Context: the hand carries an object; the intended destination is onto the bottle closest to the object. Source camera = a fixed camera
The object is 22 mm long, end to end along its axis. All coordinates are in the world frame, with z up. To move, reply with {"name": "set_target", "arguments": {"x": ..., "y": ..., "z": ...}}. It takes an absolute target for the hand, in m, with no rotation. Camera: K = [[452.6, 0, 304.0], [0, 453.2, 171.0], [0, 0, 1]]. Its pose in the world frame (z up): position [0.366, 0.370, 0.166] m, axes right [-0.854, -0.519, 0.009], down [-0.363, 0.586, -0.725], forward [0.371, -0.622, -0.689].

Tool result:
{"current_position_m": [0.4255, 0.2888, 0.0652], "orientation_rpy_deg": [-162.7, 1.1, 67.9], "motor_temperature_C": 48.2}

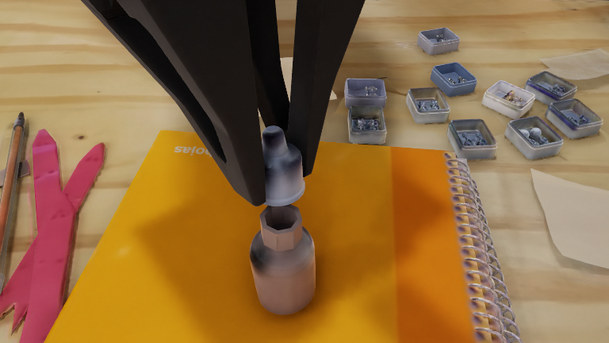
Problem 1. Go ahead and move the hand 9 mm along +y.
{"name": "set_target", "arguments": {"x": 0.4255, "y": 0.2978, "z": 0.0652}}
